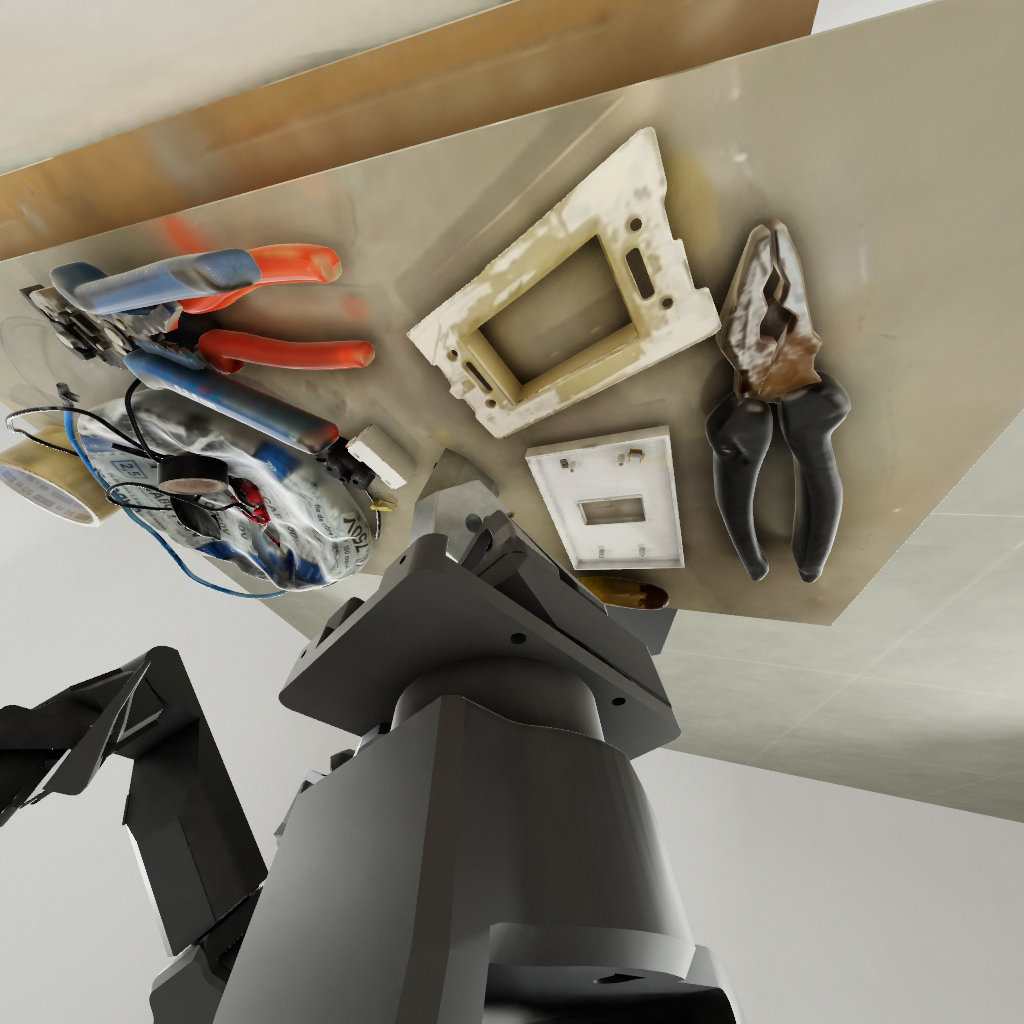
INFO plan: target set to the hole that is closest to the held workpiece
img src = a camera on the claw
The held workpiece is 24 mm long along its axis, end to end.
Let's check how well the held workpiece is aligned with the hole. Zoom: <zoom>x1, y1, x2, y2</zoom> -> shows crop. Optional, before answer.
<zoom>420, 470, 520, 570</zoom>
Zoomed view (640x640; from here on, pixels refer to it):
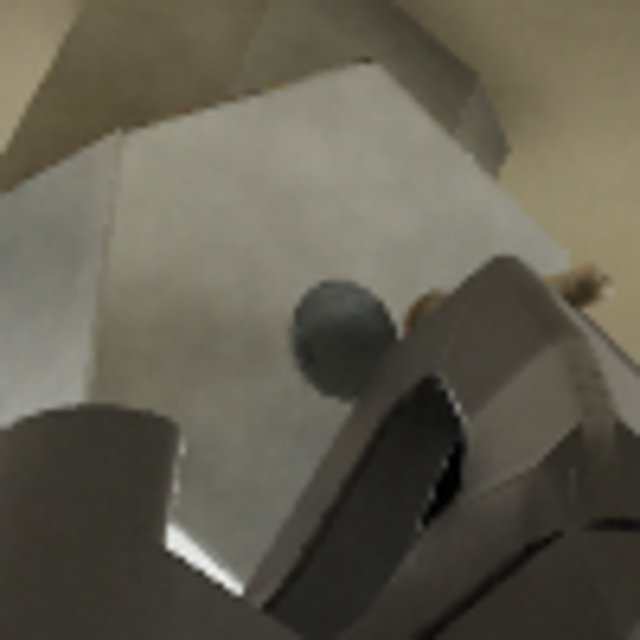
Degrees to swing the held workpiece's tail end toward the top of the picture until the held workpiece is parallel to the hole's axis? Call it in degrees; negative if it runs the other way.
1
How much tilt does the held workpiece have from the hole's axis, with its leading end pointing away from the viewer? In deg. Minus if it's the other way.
0
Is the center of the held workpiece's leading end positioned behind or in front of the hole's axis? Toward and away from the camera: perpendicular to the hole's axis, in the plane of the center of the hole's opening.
Behind
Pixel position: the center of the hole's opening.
[344, 340]
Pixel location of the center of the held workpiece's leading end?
[429, 331]
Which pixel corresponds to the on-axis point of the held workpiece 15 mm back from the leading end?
[531, 301]
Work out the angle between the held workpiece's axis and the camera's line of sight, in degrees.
34
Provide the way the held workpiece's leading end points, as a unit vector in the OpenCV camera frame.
[-0.59, 0.18, 0.79]
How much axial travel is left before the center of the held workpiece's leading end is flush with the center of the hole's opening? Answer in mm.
9 mm
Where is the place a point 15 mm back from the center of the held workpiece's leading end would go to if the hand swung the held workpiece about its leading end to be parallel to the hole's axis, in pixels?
[530, 299]
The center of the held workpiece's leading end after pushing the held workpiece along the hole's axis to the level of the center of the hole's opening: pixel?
[372, 350]
